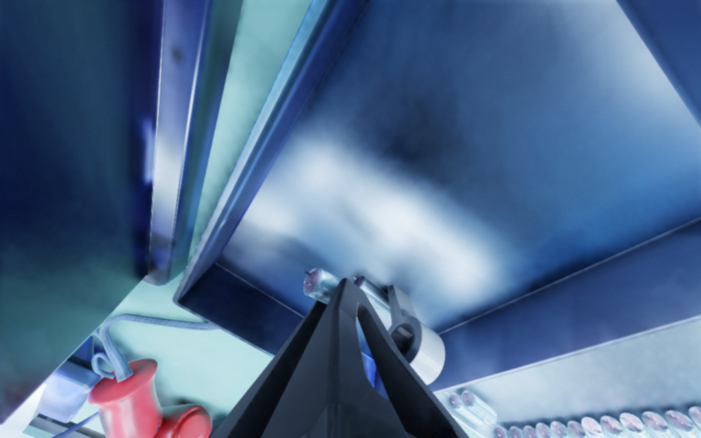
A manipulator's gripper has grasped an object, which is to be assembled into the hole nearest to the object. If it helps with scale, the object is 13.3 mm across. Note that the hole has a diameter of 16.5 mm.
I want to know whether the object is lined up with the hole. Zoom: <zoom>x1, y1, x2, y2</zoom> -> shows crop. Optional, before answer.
<zoom>290, 210, 460, 380</zoom>
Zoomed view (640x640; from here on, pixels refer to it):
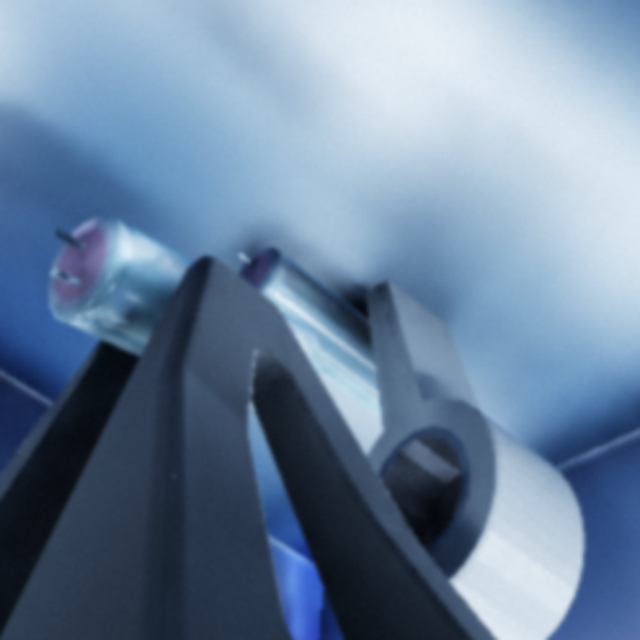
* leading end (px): [288, 371]
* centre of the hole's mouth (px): [417, 492]
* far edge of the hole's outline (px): [386, 469]
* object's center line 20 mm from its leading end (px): [195, 323]
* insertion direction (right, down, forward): [0.75, 0.62, 0.23]
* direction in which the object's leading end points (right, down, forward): [0.66, 0.53, 0.53]
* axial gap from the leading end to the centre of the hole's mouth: 23.7 mm
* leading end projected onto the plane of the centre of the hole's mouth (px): [402, 452]
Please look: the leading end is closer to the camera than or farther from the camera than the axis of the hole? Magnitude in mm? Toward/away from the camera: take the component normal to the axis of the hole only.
6.9 mm farther
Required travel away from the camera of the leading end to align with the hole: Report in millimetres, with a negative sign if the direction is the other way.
-6.9
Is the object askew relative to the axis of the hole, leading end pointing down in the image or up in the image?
up
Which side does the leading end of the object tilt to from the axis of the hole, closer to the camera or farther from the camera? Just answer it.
farther
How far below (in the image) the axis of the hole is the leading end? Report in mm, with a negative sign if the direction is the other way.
-3.4
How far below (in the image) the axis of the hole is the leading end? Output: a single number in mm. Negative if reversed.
-3.4
